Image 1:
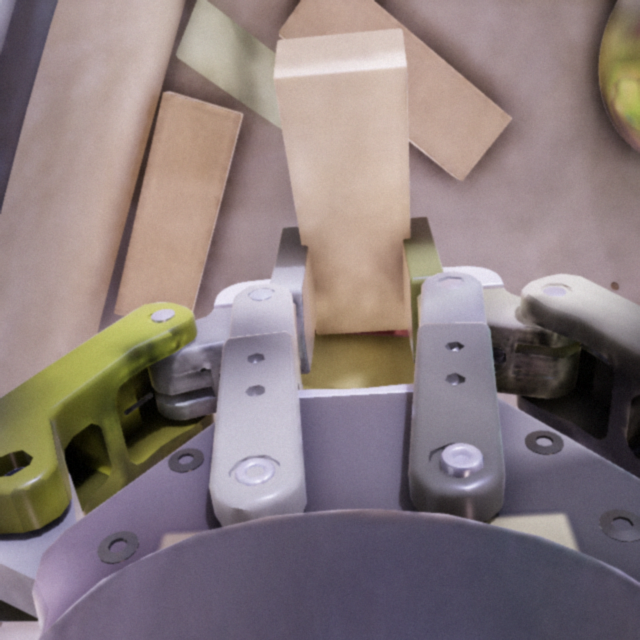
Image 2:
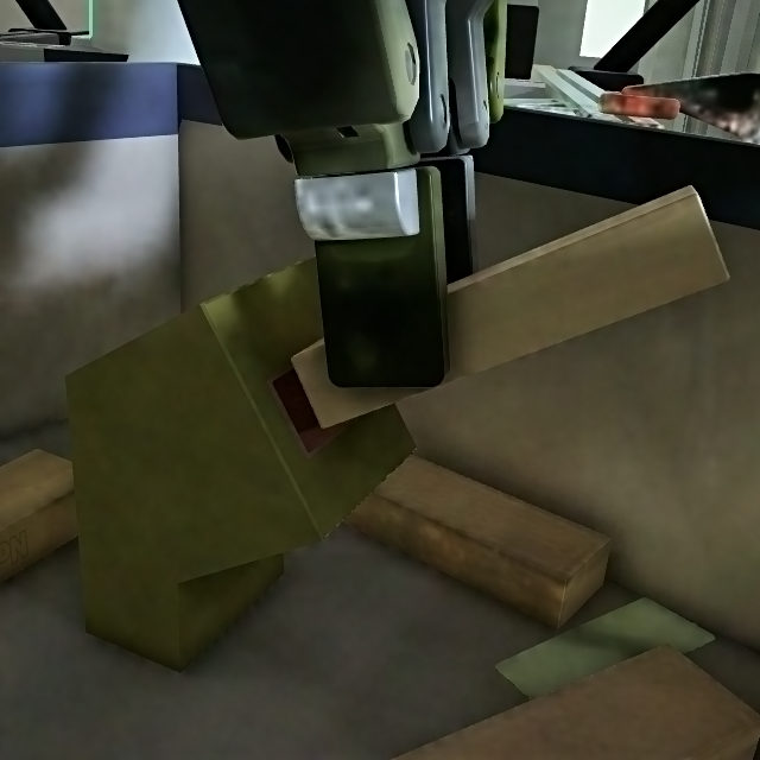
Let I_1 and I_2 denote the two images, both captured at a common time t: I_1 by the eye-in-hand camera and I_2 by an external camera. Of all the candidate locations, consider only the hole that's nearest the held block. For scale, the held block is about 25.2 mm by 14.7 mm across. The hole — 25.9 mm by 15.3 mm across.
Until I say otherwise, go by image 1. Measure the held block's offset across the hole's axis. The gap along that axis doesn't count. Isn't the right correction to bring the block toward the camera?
No

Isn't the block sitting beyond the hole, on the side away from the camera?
No

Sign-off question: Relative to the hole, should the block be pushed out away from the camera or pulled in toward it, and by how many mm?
Out away from the camera, 3 mm

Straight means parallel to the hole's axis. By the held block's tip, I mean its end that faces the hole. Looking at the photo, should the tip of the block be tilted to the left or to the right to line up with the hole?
To the left.
